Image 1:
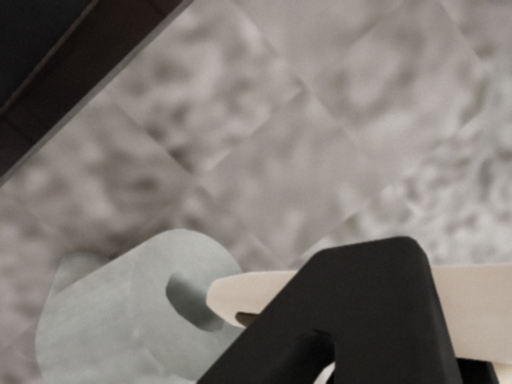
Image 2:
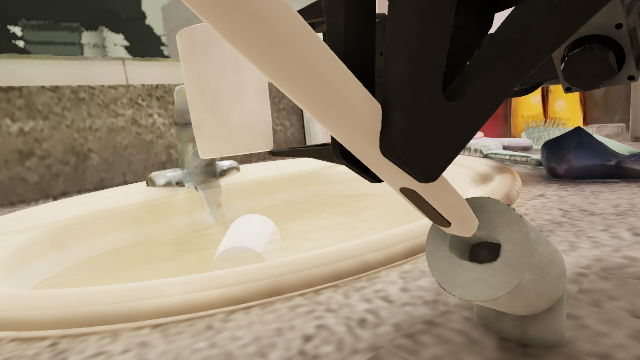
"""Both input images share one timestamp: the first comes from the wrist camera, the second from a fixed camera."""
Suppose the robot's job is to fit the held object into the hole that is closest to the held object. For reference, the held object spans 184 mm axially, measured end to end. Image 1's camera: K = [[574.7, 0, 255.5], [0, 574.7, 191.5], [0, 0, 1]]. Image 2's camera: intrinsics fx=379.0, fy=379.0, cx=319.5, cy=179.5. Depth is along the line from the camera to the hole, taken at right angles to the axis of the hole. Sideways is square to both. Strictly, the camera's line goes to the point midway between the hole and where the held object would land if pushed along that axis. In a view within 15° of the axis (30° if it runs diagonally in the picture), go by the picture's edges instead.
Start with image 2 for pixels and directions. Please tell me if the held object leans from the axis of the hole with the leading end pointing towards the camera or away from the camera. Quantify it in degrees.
Towards, 13 degrees
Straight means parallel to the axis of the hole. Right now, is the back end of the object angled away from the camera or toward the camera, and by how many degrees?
Away from the camera, 13 degrees
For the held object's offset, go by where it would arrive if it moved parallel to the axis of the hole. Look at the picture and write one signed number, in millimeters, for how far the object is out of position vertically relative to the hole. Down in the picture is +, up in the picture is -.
-2 mm
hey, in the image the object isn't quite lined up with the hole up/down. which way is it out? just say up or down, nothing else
up
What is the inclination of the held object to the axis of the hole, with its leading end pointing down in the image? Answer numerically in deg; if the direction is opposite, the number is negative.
9
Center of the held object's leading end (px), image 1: (215, 302)
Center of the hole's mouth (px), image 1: (197, 302)
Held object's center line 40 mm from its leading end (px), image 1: (429, 310)
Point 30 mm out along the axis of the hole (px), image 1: (320, 250)
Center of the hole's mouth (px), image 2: (473, 246)
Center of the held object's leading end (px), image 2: (466, 231)
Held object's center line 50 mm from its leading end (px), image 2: (336, 104)
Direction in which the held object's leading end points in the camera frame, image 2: [0.68, 0.54, 0.50]
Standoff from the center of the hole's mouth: 7 mm
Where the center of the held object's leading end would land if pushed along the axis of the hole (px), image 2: (476, 237)
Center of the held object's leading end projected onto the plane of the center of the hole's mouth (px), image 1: (190, 312)
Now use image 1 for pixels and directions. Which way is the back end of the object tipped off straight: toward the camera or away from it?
The back end is tipped toward the camera.
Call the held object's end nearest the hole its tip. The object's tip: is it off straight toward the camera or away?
Away, by 5°.
